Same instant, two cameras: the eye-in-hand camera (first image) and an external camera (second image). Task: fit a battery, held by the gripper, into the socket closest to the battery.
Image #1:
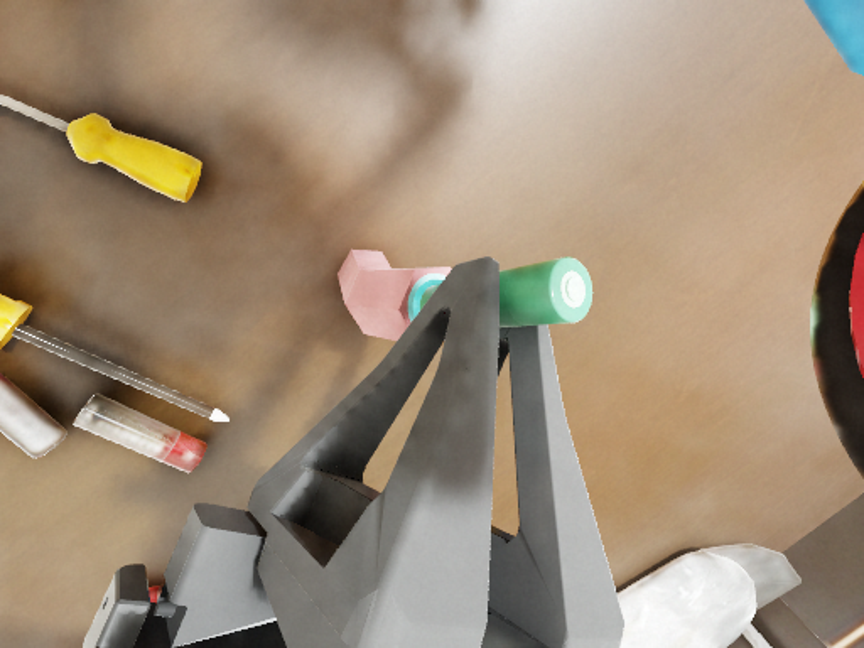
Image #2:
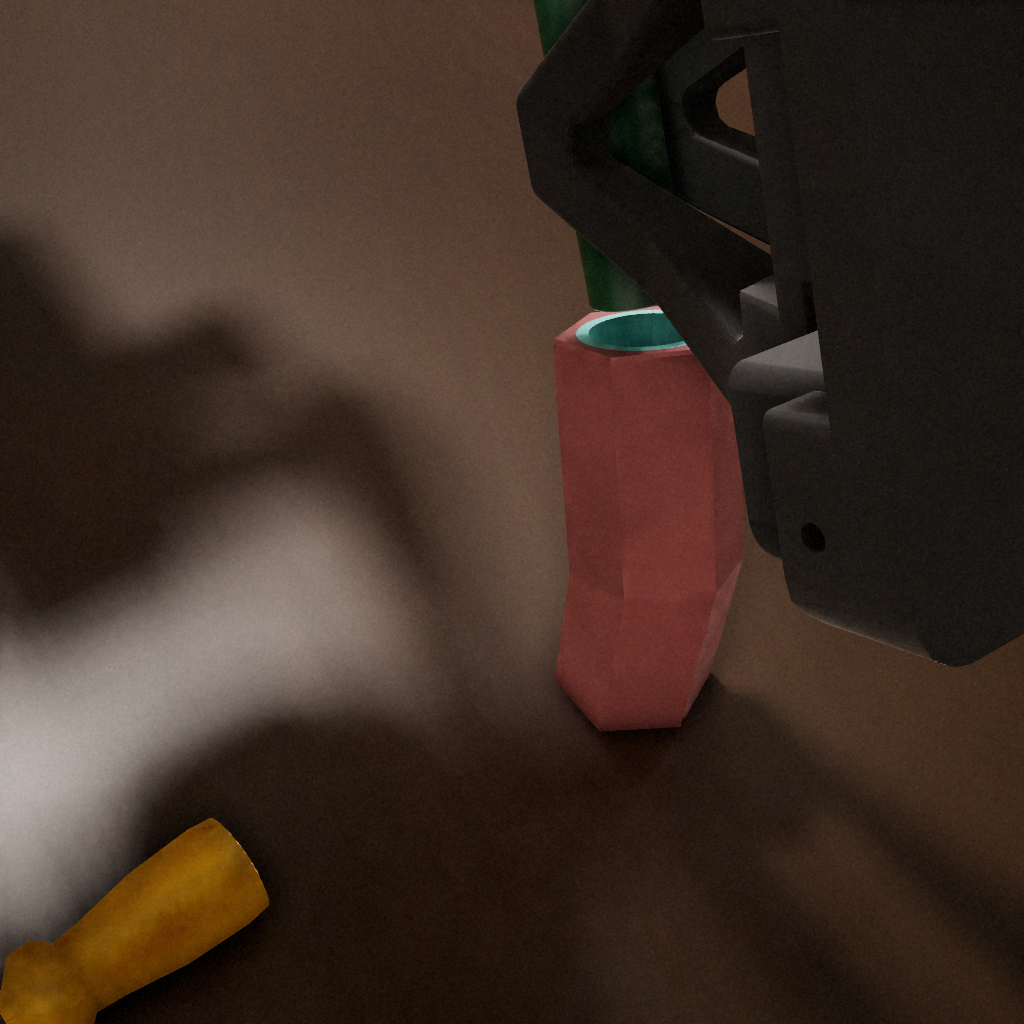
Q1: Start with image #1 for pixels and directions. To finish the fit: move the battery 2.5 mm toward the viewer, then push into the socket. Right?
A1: Not yet. That move goes the wrong way. Swing the battery's back end 8° toward the bottom of the picture, pivoting on its leading end. Shift the battery 2.5 mm away from the viewer. Then guide it straight in.
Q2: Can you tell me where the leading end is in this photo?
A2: (438, 308)
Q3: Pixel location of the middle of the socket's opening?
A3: (435, 305)
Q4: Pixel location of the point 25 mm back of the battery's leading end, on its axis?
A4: (494, 300)
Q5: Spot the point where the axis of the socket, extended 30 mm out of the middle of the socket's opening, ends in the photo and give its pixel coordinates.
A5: (502, 311)
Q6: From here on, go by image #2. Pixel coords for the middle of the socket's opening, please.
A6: (646, 329)
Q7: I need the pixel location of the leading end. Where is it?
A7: (639, 299)
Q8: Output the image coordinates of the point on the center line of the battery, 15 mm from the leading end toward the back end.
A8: (621, 193)
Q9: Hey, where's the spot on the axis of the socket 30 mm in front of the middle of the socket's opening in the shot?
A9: (636, 114)
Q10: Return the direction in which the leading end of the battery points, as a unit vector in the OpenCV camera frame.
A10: [0.20, 0.92, 0.33]
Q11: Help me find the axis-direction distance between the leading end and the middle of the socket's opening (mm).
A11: 5.1
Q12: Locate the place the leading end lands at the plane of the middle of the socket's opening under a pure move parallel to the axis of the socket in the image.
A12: (641, 334)
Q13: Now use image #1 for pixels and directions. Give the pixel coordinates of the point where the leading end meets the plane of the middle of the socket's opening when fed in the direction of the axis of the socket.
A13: (428, 307)
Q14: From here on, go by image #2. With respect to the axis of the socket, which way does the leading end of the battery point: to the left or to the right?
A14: Right
